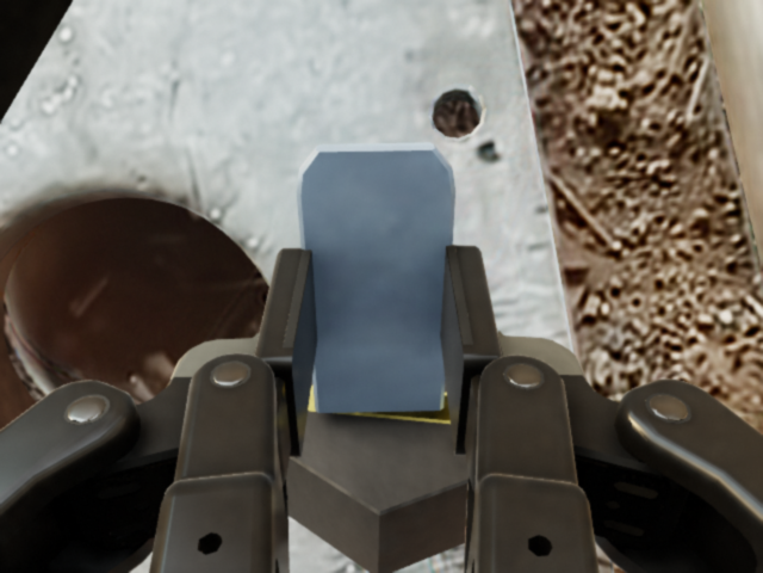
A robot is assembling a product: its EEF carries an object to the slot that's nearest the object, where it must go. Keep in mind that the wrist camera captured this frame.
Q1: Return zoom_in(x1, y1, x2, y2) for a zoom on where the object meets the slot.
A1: zoom_in(140, 0, 600, 460)
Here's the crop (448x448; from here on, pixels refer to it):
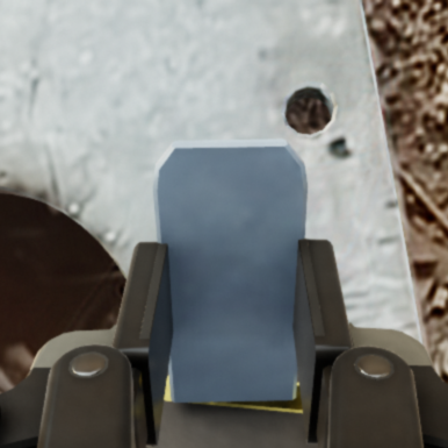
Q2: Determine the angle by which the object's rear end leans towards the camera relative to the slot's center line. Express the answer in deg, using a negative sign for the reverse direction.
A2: -2
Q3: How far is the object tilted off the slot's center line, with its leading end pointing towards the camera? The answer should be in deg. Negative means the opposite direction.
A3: +2
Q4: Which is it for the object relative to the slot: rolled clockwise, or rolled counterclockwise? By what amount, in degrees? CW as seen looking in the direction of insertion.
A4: 7 degrees counterclockwise
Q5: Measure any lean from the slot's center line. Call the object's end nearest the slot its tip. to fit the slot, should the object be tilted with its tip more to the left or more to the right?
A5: left
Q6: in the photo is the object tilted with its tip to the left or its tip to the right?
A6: right
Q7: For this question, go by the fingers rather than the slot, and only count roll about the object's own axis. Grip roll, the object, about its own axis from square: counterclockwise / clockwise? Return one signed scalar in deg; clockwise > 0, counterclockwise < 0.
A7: -1
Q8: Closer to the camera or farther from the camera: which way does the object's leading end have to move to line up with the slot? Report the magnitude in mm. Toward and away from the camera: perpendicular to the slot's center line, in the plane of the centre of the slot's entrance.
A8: 4.5 mm farther
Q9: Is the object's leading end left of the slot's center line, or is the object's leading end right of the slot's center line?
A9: Left
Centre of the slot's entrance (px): [247, 392]
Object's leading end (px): [233, 395]
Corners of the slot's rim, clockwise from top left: [182, 375], [316, 387], [316, 411], [176, 398]
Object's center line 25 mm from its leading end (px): [232, 310]
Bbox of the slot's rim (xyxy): [176, 375, 316, 411]
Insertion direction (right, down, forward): [-0.02, 0.82, 0.57]
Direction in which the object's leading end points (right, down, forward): [0.01, 0.85, 0.53]
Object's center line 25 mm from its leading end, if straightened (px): [235, 313]
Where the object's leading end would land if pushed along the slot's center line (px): [233, 405]
